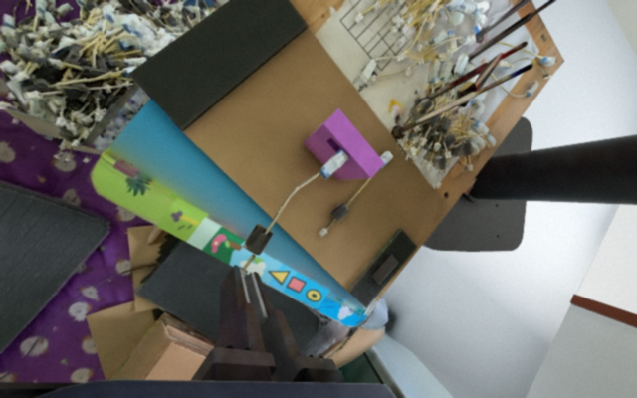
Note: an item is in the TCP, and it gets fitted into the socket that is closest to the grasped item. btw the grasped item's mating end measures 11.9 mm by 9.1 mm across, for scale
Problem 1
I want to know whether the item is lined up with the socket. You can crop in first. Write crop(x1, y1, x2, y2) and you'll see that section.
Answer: crop(290, 110, 390, 210)
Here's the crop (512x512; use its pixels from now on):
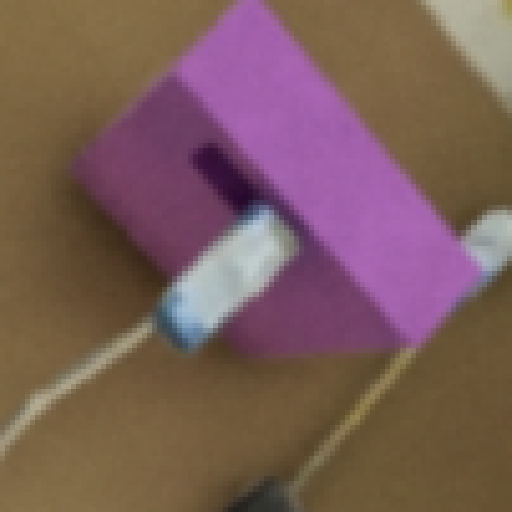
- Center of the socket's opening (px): (230, 185)
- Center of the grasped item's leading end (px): (273, 227)
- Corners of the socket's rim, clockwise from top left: (186, 157), (213, 140), (278, 213), (246, 225)
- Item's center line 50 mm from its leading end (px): (93, 426)
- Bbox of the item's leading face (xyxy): [244, 198, 304, 254]
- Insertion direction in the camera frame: [0.66, -0.73, 0.15]
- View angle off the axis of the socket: 67.4°
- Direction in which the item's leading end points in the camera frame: [0.66, -0.74, 0.16]
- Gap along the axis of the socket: 2.0 mm
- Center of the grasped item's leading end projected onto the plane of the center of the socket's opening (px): (280, 219)
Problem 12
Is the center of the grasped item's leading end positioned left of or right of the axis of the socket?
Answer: Right
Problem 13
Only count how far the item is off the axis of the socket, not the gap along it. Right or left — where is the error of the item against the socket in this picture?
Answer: Right
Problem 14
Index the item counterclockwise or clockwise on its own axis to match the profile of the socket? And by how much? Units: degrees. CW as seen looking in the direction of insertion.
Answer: Hard to tell from this view: probably between 36.0° clockwise and 1.0° counterclockwise. A closer look or another angle would help.
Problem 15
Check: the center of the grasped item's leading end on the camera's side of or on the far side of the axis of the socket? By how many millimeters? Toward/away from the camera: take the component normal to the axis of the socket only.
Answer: Unclear from this view: somewhere between 11.0 mm to the camera's side and 0.0 mm. I'd look again from closer, or from another side.
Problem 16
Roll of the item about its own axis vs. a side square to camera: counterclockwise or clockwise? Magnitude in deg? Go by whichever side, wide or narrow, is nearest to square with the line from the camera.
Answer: Unclear from this view: probably between 31.0° clockwise and 6.0° counterclockwise. A closer look or another angle would help.
